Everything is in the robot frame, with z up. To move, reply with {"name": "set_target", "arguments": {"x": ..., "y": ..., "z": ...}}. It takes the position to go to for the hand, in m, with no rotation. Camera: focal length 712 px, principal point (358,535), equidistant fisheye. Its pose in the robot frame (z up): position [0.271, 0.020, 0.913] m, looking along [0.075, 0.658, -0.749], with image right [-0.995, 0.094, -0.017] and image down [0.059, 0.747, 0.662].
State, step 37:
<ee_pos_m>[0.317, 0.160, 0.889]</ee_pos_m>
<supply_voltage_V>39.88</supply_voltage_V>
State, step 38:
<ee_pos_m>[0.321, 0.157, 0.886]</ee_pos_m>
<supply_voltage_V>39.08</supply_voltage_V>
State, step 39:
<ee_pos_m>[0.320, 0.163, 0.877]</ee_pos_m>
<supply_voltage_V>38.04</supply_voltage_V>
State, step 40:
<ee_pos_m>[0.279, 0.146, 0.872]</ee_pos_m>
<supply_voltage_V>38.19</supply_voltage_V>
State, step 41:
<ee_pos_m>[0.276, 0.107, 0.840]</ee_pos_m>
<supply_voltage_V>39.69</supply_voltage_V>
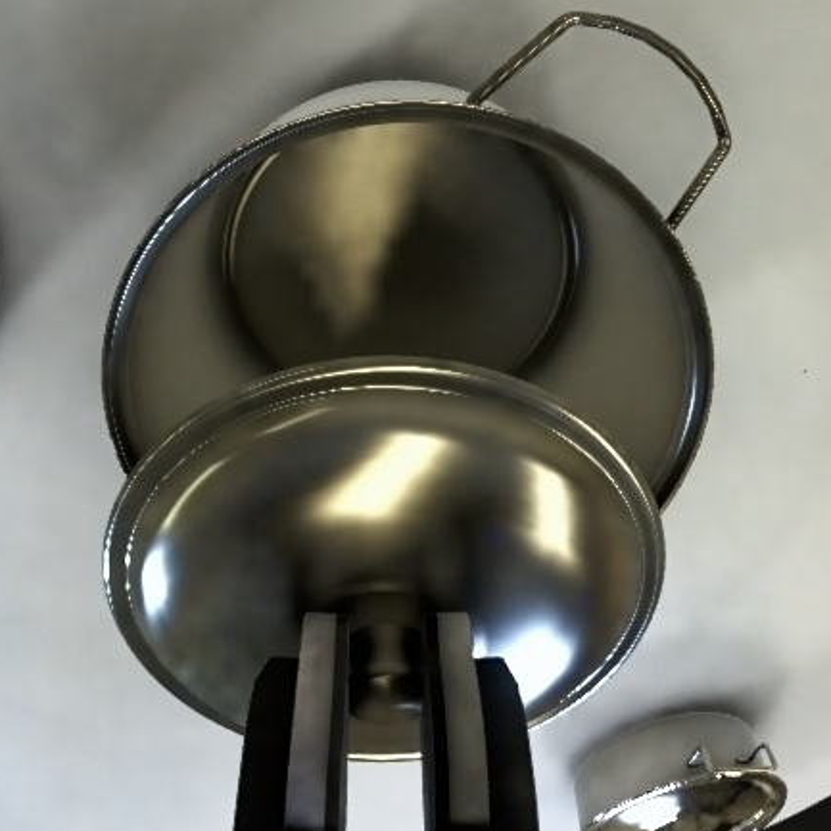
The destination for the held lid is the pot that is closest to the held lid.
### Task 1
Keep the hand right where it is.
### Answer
{"name": "set_target", "arguments": {"x": 0.276, "y": 0.107, "z": 0.840}}
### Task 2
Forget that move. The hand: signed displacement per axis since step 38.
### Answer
[-0.045, -0.050, -0.046]
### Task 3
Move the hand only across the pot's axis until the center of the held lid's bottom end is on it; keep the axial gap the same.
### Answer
{"name": "set_target", "arguments": {"x": 0.270, "y": 0.075, "z": 0.840}}
